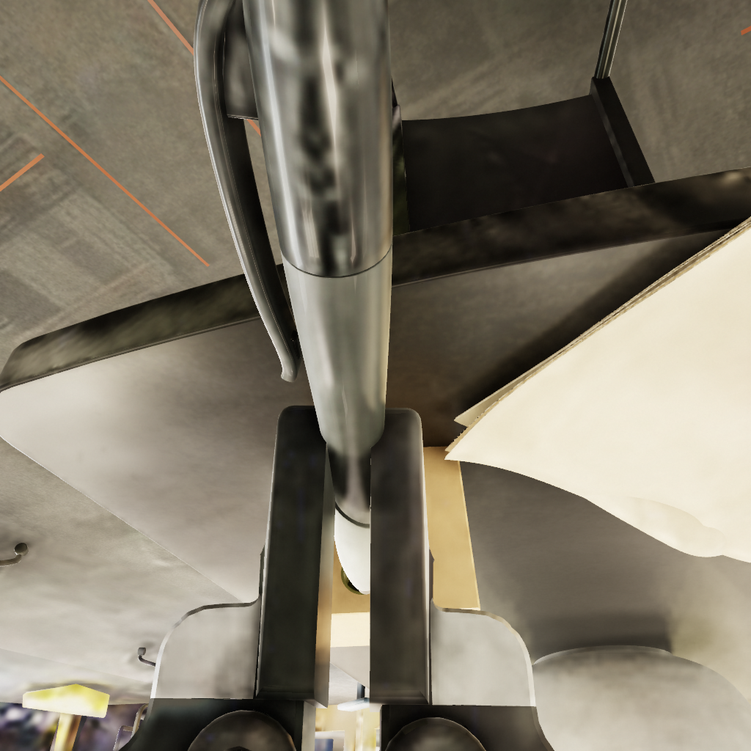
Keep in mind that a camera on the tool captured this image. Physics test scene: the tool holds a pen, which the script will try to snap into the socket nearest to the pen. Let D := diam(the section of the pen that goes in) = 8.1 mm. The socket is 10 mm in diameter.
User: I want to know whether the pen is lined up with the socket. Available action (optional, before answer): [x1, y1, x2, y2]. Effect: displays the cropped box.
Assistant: [310, 530, 470, 690]
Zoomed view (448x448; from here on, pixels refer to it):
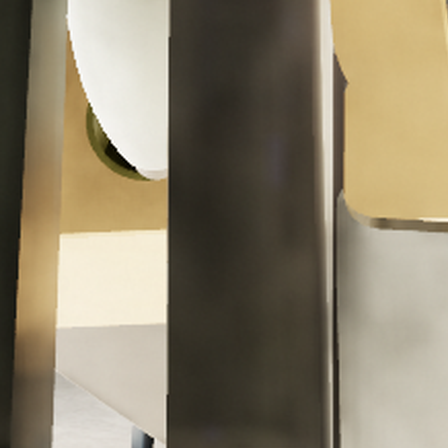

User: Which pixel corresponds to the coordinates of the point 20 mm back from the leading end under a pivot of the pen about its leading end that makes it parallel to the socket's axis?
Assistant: [148, 71]

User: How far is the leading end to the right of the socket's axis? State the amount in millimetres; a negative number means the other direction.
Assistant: 1

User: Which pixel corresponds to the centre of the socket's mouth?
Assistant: [147, 118]

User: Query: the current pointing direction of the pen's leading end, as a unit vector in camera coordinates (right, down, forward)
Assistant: [0.01, 0.58, 0.82]

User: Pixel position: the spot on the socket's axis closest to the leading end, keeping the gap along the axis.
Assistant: [144, 95]

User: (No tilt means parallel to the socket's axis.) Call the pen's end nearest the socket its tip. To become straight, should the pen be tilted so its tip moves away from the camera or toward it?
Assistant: It should be tilted so its tip moves toward the camera.

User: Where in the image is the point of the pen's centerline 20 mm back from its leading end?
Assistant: [150, 85]

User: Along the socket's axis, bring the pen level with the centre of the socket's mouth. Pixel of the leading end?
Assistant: [158, 179]

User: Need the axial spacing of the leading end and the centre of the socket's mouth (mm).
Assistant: 6 mm

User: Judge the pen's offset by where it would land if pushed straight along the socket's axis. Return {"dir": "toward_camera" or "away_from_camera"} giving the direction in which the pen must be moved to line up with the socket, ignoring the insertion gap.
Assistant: {"dir": "away_from_camera"}

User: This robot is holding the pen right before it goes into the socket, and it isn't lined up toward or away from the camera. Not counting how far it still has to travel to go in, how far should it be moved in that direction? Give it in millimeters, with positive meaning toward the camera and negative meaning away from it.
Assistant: -6 mm

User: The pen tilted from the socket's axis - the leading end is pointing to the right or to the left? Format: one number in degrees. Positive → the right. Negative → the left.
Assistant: 0

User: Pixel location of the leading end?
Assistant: [156, 157]
